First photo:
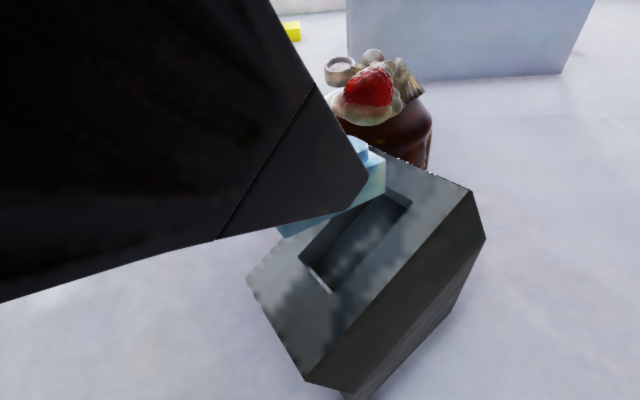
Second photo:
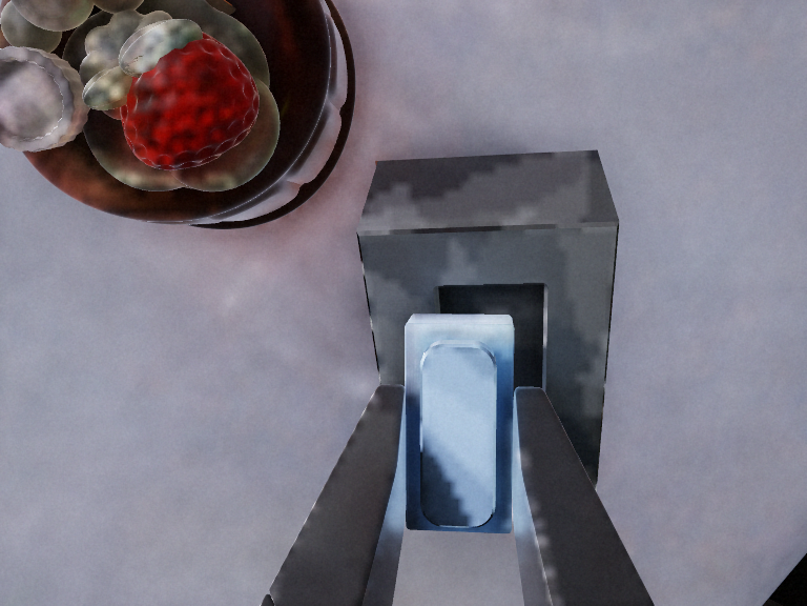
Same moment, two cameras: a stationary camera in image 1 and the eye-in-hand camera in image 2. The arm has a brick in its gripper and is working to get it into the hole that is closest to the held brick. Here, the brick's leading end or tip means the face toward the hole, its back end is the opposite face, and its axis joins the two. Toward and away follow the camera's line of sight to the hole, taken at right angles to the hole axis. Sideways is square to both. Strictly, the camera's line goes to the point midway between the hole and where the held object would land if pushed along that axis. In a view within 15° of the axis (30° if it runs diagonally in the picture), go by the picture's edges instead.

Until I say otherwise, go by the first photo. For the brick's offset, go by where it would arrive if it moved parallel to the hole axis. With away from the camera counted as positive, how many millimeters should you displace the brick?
-5.1 mm

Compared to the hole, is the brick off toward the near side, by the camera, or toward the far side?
Toward the far side, 5.1 mm.

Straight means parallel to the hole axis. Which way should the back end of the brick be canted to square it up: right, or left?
It should be canted left.

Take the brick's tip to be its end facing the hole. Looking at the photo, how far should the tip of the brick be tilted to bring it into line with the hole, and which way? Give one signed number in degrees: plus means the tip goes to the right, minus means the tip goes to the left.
29°

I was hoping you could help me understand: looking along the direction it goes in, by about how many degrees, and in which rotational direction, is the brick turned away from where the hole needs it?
2° clockwise

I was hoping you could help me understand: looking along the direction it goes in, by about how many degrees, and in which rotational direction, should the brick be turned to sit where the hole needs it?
2° counterclockwise

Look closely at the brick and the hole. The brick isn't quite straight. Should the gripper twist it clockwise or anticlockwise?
anticlockwise

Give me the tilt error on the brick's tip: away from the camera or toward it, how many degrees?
Toward the camera, 2°

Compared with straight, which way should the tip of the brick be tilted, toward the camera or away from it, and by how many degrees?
Away from the camera, 2°
